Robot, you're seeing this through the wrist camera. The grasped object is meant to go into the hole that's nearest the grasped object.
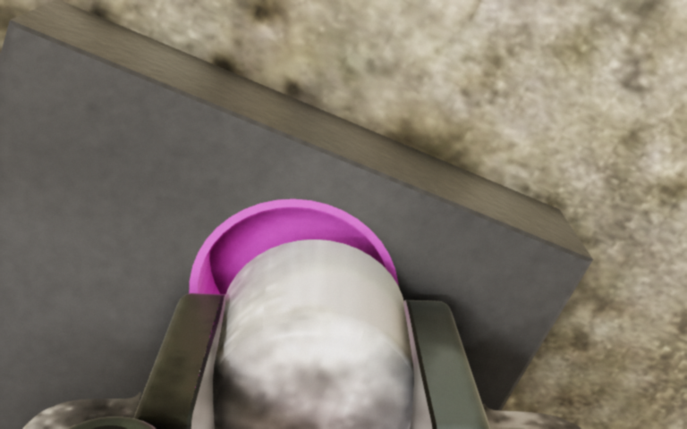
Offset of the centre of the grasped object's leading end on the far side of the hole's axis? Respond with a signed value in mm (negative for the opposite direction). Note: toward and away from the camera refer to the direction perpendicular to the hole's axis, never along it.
2
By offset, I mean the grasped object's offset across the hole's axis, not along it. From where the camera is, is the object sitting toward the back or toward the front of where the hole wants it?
back
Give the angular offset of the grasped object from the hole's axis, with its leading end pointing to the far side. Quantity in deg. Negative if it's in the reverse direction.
-3
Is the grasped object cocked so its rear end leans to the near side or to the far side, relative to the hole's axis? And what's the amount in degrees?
3° to the far side
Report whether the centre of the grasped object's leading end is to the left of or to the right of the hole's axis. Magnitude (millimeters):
3 mm right
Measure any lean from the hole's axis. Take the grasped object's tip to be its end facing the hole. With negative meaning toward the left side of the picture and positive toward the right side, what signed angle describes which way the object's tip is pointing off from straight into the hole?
-2°
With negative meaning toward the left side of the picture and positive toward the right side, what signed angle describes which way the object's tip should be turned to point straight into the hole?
+2°
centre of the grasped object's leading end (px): (313, 321)
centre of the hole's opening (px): (294, 296)
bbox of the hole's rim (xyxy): [197, 207, 390, 378]
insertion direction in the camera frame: [-0.01, -0.38, 0.92]
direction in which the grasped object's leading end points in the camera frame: [-0.03, -0.44, 0.90]
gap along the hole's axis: 5 mm
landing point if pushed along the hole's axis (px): (314, 306)
